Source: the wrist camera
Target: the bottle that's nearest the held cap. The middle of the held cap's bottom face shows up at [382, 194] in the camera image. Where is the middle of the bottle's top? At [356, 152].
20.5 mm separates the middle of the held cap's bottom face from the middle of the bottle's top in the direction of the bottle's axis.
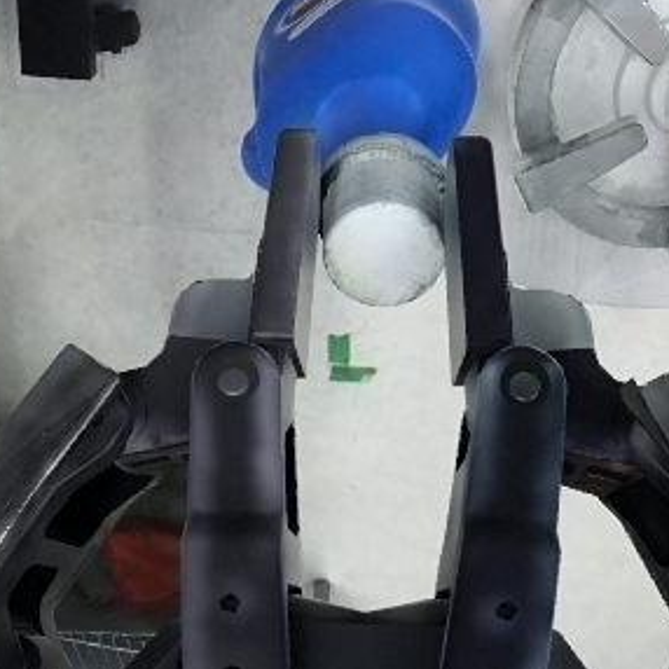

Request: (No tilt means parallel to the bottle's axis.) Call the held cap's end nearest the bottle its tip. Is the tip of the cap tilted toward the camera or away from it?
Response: away

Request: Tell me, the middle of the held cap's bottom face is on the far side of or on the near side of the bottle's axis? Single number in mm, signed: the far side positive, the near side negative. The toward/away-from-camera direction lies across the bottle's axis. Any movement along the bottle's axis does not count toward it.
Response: 0

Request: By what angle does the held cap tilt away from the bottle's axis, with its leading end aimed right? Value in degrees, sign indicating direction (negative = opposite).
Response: 1

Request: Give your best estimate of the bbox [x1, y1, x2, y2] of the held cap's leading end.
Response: [315, 131, 450, 254]

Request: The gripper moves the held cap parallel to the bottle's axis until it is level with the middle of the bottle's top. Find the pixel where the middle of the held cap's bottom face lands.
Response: [380, 150]

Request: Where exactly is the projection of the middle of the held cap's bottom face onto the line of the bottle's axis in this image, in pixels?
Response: [356, 197]
